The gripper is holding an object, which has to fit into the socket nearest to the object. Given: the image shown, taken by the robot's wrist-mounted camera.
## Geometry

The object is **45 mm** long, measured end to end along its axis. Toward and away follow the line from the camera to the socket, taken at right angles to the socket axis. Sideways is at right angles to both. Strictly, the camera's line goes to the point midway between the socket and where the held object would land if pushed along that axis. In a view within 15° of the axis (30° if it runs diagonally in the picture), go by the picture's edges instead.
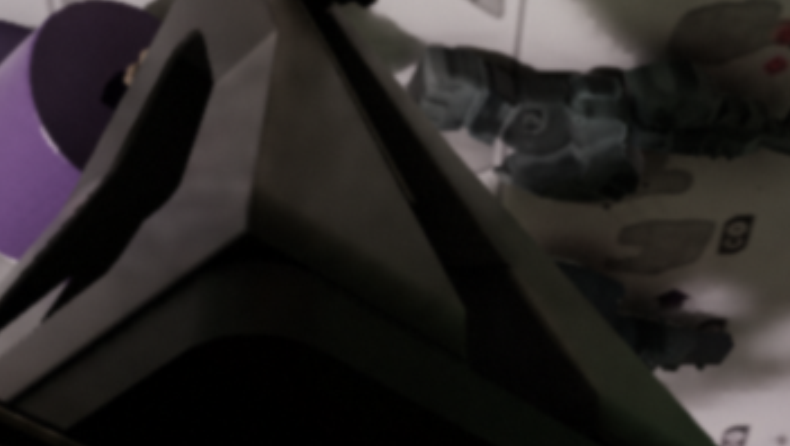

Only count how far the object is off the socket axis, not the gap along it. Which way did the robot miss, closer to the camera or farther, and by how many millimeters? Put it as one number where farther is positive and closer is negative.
-2.9 mm

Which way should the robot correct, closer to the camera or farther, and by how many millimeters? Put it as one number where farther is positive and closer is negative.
+2.9 mm
